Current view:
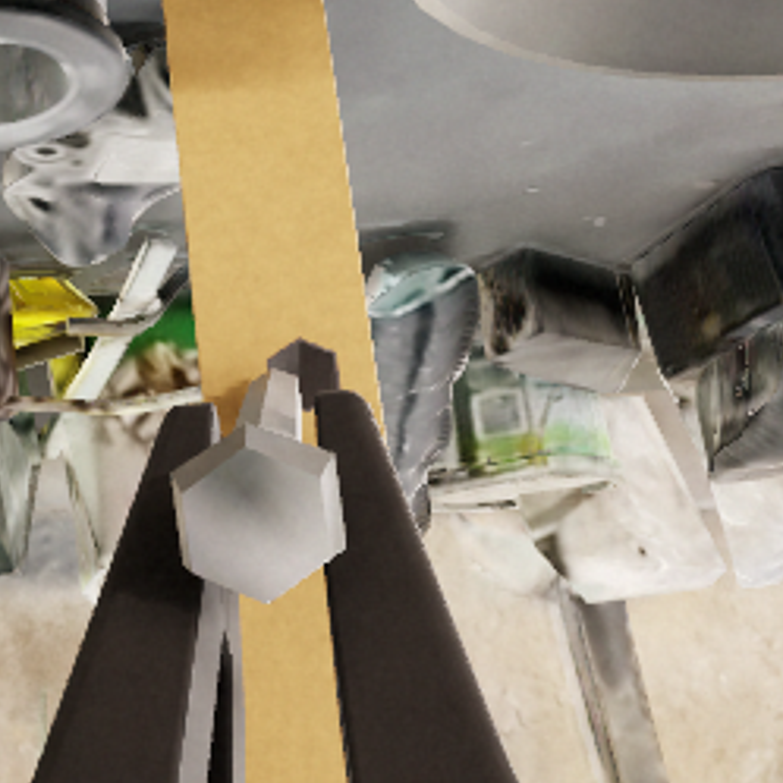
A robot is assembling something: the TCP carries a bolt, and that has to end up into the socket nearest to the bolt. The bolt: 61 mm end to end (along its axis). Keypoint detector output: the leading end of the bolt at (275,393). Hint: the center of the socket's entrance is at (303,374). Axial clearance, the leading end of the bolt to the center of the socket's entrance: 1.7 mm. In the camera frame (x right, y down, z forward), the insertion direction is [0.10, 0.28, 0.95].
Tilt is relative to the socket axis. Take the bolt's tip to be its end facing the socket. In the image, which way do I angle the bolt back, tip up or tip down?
Tip down
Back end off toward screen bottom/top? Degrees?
Toward screen bottom, 20°
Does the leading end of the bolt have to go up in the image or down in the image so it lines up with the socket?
up
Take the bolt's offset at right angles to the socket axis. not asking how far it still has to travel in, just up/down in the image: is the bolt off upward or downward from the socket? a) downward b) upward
a
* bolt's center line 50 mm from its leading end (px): (261,486)
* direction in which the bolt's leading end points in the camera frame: [0.10, -0.07, 0.99]
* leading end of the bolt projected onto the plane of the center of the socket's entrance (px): (275,397)
